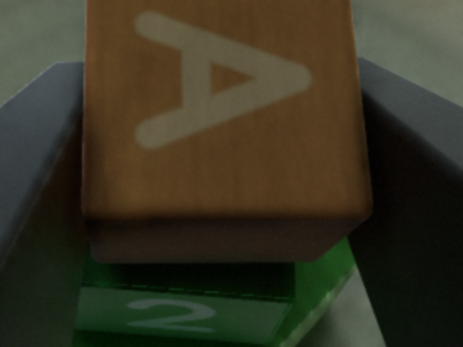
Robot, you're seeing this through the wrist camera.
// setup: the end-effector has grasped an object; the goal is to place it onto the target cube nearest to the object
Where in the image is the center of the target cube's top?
(180, 177)
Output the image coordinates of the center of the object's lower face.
(202, 152)
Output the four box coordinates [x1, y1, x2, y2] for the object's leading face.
[91, 50, 320, 265]
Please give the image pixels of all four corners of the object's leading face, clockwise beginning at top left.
(94, 50), (302, 50), (320, 263), (91, 265)
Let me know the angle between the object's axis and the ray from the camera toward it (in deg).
16°
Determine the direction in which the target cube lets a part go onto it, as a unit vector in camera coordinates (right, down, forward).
[-0.01, 0.51, 0.86]
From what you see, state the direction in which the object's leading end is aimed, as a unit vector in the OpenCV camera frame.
[-0.03, 0.41, 0.91]
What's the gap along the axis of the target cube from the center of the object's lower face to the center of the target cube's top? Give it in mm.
3 mm
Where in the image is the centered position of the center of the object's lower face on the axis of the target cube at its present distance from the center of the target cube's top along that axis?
(181, 170)
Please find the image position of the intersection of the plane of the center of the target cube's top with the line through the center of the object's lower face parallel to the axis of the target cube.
(201, 159)
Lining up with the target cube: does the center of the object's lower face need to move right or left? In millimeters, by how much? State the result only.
left, 2 mm
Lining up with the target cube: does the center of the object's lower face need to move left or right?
left
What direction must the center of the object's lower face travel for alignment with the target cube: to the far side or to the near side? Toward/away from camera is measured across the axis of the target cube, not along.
near side
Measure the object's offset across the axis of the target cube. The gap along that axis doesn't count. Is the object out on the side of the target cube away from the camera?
Yes
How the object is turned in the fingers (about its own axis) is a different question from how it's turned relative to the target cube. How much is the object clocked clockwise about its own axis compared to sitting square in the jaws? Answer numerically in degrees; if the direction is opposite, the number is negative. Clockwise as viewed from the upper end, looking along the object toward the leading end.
1
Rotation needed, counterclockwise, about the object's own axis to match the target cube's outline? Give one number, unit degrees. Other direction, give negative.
-5
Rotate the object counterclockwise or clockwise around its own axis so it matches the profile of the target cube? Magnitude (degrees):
clockwise, 5°
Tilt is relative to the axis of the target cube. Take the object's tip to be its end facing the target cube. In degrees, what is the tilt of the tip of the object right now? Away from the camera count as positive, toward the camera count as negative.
+6°
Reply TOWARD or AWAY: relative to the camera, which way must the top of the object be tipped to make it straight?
AWAY
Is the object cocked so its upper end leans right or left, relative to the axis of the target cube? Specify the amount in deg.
right, 2°
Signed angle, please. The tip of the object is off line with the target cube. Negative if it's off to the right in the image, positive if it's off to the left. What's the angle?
2°
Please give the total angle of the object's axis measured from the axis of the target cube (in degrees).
6°
